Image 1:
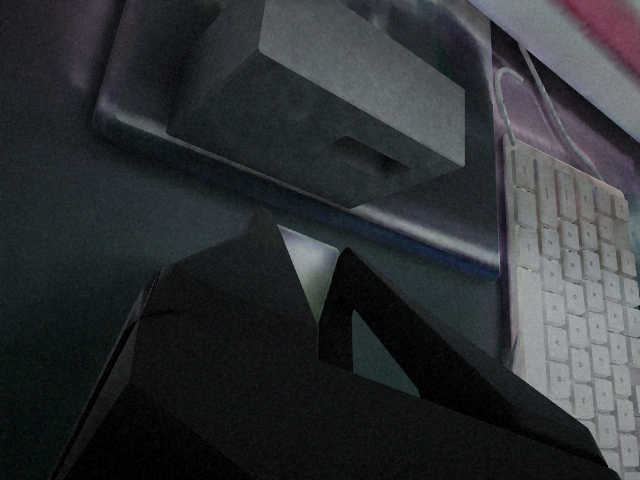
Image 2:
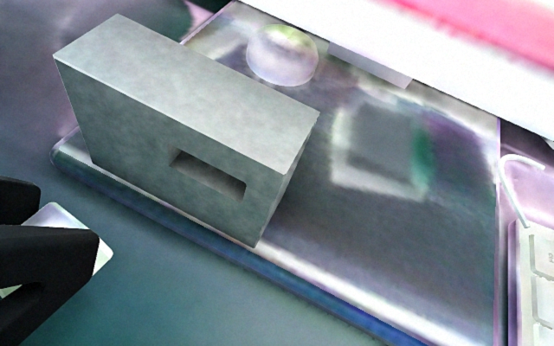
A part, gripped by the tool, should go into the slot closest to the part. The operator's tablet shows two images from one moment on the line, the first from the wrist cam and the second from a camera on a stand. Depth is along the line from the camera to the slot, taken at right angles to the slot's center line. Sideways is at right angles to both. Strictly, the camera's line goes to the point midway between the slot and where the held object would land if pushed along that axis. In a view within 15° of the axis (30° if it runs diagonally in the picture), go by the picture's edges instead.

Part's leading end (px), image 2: (82, 225)
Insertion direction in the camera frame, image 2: [0.41, -0.70, 0.59]
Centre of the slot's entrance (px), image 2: (205, 174)
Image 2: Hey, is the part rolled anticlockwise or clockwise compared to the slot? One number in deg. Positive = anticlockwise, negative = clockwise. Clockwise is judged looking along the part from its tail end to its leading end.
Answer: 21
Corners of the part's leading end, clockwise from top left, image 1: (260, 215), (342, 249), (331, 256), (253, 225)
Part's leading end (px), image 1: (297, 237)
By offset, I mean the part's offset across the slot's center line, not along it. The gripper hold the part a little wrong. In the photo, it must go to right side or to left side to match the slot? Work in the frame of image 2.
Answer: Right side
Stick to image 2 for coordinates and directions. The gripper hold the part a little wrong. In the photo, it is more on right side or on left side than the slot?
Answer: Left side
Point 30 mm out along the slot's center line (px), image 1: (360, 249)
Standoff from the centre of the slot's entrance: 31.5 mm
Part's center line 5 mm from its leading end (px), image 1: (292, 253)
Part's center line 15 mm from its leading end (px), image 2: (34, 266)
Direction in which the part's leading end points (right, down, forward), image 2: [0.58, -0.66, 0.49]
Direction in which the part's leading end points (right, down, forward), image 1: [0.29, -0.89, 0.35]
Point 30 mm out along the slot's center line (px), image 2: (148, 250)
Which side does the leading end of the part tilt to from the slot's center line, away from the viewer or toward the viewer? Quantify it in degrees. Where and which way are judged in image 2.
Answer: Toward, 9°
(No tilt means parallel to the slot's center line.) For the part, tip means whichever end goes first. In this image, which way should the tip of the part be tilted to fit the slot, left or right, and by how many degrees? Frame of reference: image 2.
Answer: Left, 8 degrees
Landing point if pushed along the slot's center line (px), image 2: (151, 151)
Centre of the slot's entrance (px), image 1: (366, 159)
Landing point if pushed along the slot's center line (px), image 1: (308, 138)
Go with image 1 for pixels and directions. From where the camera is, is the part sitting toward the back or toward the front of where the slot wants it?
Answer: front
